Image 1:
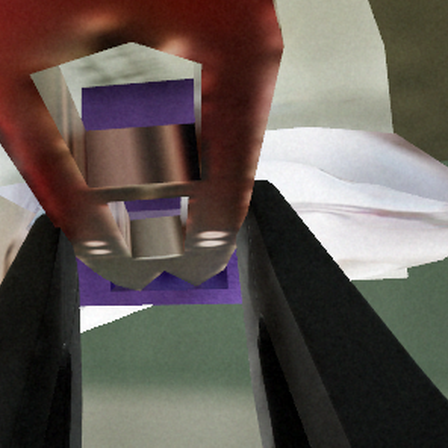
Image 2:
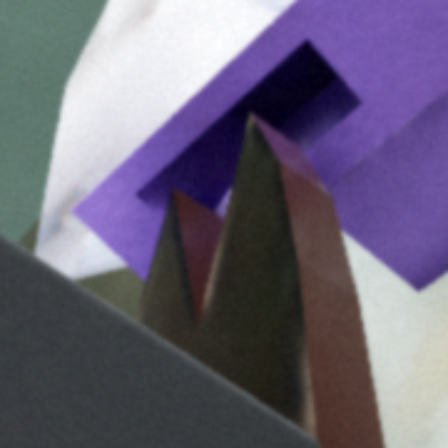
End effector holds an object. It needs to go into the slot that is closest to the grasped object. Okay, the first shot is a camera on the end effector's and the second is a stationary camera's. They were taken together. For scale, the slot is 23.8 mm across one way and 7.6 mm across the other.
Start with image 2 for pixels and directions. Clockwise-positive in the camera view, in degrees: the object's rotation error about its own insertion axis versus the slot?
-2.5°
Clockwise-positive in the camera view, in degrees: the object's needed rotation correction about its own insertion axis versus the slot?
2.5°
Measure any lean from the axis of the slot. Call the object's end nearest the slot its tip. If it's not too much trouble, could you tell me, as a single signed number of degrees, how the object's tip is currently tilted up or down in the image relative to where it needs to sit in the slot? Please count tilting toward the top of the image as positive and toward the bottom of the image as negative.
+19.2°
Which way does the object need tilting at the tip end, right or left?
Right
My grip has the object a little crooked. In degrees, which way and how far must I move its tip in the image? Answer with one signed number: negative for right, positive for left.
-10.7°
